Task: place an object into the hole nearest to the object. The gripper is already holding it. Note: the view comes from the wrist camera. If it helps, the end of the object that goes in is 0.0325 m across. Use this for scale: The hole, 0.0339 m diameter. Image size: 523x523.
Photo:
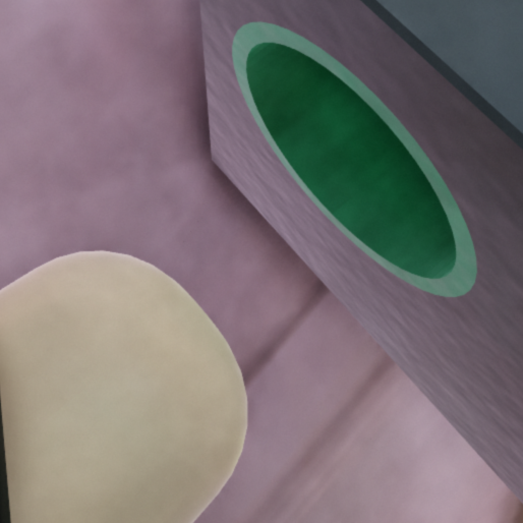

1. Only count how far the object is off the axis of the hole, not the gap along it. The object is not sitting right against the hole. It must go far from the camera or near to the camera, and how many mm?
Near to the camera, by 1.7 mm.
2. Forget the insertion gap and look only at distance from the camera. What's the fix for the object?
Move it toward the camera.
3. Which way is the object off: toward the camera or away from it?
Away from the camera, 1.7 mm.
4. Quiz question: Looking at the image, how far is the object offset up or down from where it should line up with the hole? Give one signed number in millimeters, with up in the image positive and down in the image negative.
-3.2 mm
